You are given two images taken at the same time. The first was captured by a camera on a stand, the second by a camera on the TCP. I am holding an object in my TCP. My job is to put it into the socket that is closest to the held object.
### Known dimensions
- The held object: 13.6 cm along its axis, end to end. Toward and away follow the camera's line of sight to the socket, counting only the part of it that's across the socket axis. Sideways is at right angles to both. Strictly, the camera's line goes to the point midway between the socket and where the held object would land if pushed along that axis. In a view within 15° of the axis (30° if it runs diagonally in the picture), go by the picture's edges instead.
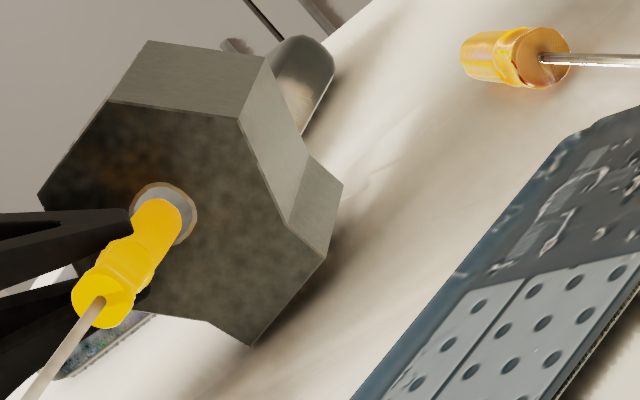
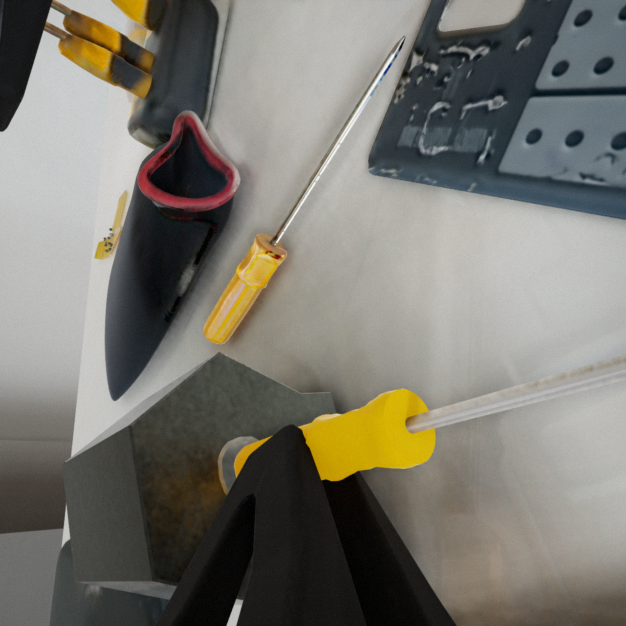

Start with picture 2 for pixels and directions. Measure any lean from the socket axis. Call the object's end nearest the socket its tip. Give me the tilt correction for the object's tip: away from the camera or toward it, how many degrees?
Toward the camera, 3.9°
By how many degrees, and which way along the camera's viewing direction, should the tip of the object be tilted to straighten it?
3.9° toward the camera
